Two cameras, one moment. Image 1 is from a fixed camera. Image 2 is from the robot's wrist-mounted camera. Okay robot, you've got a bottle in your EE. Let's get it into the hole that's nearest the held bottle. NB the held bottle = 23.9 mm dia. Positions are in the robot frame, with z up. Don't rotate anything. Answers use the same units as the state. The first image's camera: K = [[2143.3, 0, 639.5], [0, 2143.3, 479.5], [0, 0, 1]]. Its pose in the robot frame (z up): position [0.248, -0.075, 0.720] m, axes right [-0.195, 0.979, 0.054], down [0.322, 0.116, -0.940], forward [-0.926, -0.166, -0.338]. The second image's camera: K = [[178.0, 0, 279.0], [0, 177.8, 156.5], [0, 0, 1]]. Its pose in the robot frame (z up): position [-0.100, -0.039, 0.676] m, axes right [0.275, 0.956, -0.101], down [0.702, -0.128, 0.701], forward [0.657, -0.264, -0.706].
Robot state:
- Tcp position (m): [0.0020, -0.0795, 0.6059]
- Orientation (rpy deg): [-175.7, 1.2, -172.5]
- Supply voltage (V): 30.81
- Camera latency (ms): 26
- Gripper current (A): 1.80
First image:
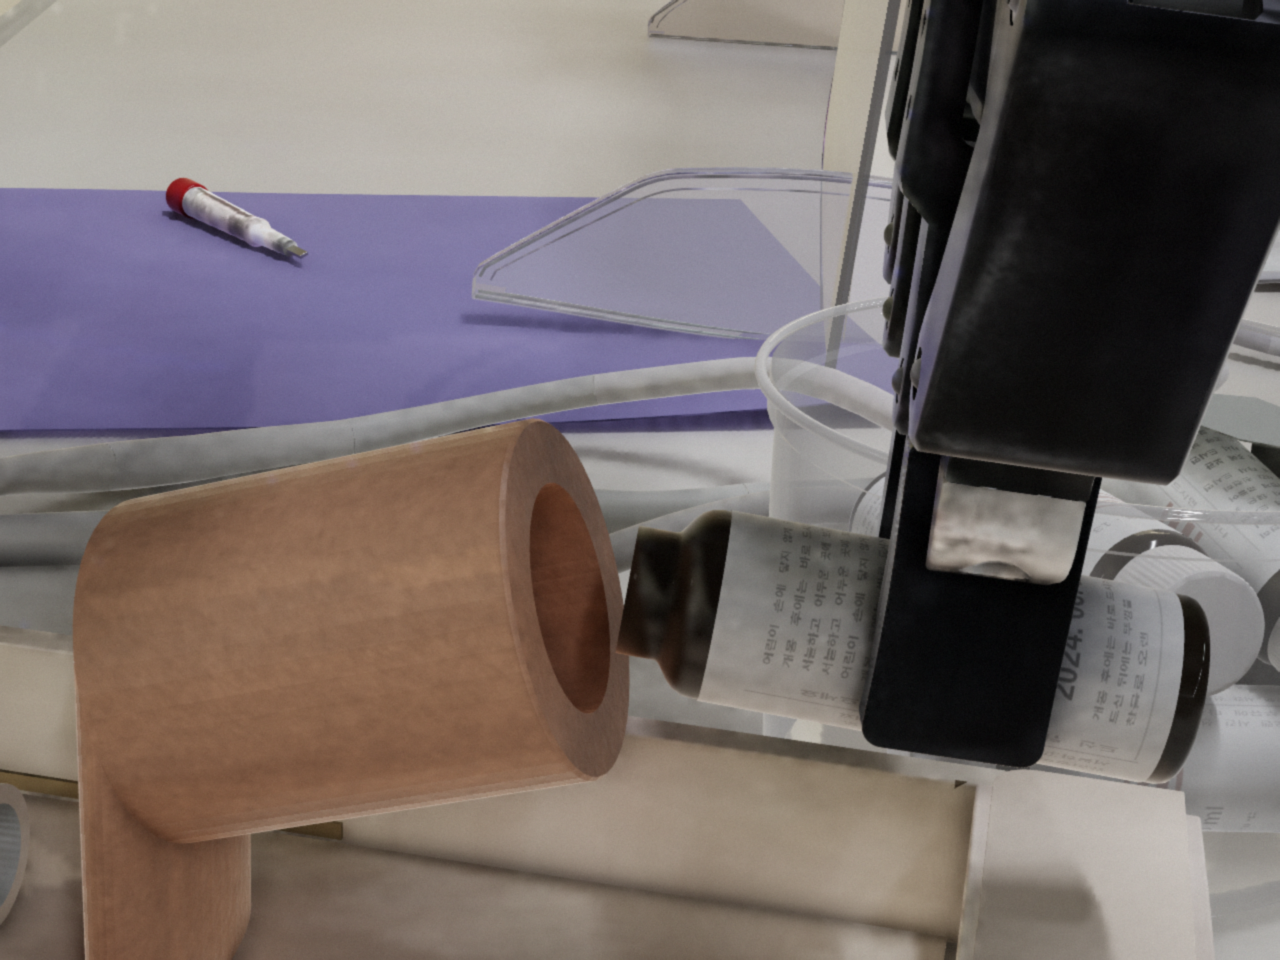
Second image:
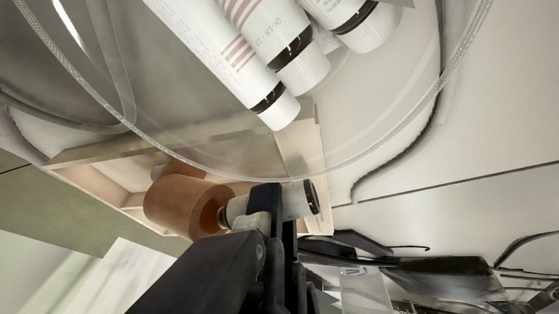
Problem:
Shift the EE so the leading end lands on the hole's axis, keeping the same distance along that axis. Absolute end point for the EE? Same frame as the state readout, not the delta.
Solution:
[0.0009, -0.0794, 0.6057]
